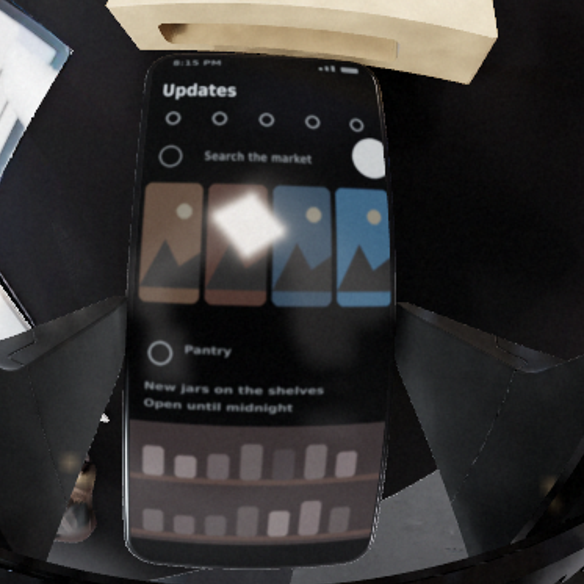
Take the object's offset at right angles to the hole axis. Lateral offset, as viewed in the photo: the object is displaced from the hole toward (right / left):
Left
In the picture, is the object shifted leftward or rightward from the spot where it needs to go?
It's shifted leftward.
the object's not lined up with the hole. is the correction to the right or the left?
to the right
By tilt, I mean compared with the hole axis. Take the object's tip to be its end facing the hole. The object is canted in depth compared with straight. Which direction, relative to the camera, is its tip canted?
Away from the camera
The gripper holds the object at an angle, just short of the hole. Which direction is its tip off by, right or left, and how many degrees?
Left, 10 degrees
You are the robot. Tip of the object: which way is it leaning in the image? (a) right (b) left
b
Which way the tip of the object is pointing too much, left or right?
It points too much to the left.
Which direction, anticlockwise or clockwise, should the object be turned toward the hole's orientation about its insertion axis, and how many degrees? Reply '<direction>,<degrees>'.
anticlockwise,12
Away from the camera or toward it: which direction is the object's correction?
Toward the camera.
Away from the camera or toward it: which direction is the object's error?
Away from the camera.
